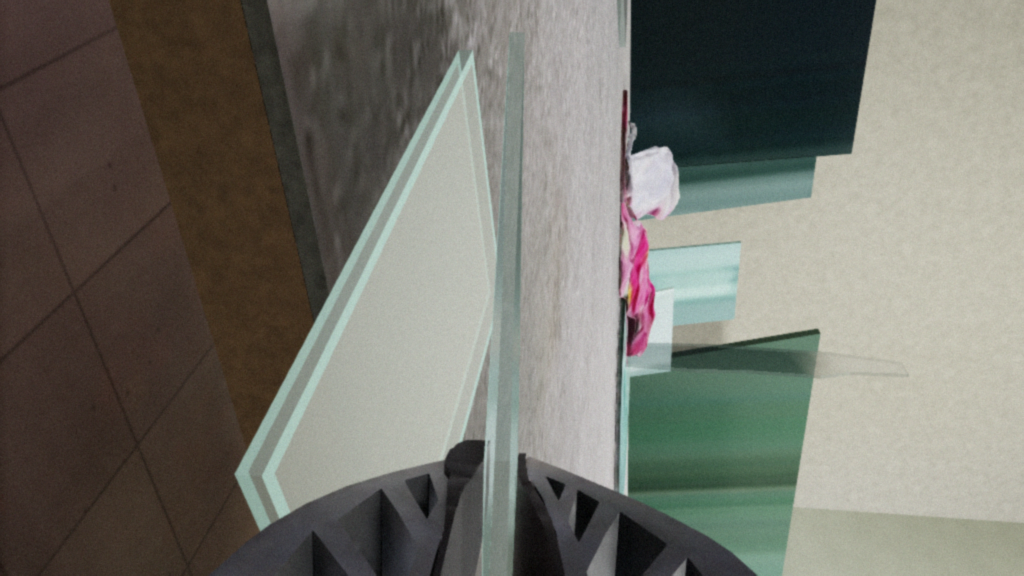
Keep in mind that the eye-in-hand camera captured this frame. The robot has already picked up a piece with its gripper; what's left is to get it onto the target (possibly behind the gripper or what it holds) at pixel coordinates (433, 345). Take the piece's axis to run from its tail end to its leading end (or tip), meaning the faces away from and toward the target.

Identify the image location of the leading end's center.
(496, 346)

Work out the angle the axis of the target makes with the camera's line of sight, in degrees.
75°

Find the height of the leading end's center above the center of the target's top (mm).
17.6 mm

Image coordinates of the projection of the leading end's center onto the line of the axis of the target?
(506, 348)

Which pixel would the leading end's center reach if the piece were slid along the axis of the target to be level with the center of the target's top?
(419, 343)

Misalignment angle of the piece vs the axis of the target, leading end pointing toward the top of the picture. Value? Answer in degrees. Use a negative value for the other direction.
0

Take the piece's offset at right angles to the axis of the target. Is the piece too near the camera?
Yes

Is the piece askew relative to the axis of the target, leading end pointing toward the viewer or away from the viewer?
Toward

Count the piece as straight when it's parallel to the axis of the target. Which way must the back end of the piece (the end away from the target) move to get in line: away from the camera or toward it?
Toward it

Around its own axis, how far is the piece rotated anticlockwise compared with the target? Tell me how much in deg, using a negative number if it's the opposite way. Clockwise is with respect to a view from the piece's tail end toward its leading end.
-3
